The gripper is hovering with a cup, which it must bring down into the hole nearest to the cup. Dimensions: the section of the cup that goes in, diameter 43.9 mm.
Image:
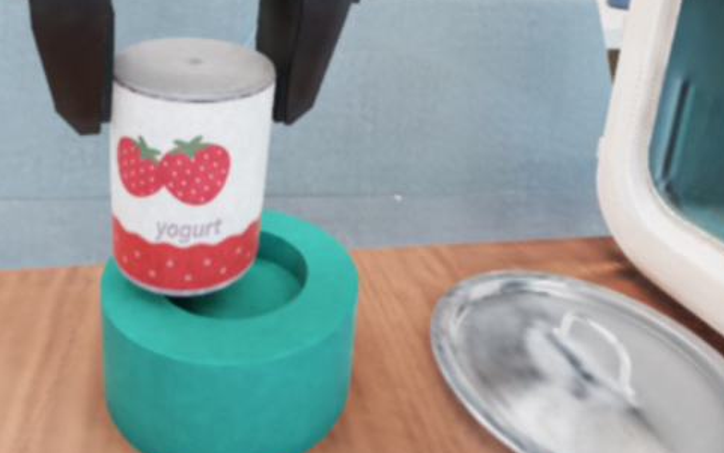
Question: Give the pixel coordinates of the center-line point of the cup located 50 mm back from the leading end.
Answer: (193, 97)

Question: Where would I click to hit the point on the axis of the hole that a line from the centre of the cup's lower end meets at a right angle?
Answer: (232, 250)

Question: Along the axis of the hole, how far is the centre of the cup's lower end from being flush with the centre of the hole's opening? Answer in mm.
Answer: 5.7 mm

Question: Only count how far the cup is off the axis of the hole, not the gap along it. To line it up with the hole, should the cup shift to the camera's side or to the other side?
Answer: the camera's side

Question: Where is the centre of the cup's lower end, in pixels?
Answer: (186, 245)

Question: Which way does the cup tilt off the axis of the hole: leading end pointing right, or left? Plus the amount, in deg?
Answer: Left, 2°

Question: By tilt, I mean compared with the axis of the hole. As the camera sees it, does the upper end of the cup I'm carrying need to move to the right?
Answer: No

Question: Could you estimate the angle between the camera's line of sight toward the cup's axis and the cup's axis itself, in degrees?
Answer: 52°

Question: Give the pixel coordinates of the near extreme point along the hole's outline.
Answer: (234, 319)

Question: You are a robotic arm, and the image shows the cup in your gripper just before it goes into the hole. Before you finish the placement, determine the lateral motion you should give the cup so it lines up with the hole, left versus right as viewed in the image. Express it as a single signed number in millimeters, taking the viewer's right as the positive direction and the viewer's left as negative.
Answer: +14.0 mm

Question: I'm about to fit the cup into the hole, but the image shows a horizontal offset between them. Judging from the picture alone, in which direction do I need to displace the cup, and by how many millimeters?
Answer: Right, 14.0 mm.

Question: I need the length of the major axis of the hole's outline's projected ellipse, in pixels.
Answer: 153 px

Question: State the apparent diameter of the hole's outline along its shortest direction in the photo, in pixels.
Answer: 91 px

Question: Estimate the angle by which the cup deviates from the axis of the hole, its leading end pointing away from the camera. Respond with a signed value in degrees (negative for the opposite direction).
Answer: +6

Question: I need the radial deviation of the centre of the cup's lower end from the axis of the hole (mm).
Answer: 14.5 mm
